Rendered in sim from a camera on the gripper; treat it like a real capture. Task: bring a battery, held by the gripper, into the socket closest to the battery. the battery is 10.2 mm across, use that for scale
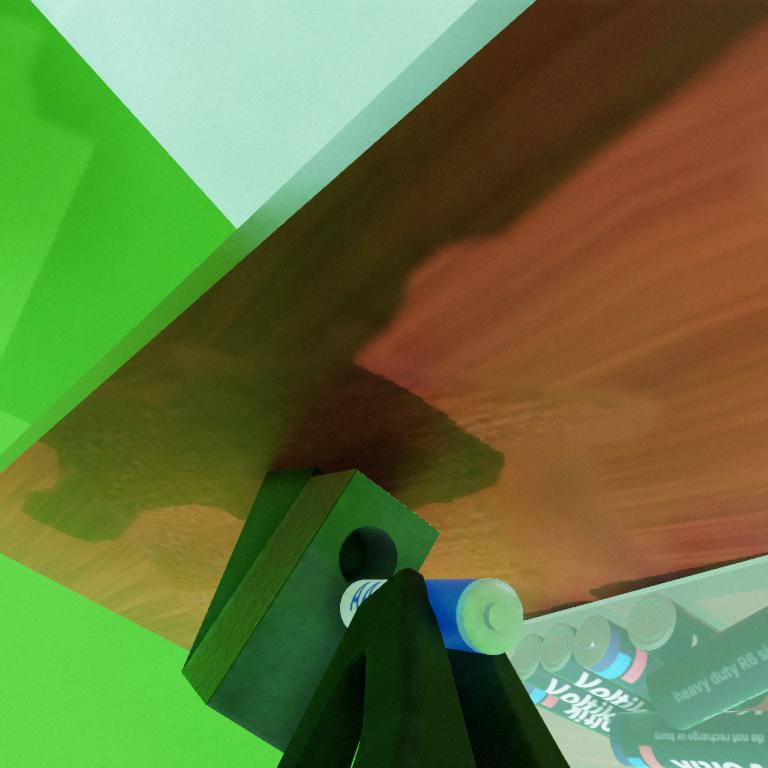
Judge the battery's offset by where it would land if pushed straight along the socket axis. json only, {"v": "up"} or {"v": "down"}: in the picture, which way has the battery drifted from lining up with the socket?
{"v": "down"}

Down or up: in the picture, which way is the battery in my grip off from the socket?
down

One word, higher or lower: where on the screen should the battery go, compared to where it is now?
higher

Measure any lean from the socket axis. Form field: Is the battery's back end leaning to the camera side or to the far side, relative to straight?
The back end leans 2° to the far side.

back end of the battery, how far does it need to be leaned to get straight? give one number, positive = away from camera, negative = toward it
-2°

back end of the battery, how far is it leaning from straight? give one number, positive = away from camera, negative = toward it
+2°

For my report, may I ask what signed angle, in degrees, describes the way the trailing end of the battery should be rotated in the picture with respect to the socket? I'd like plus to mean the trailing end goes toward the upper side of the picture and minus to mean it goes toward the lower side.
-5°
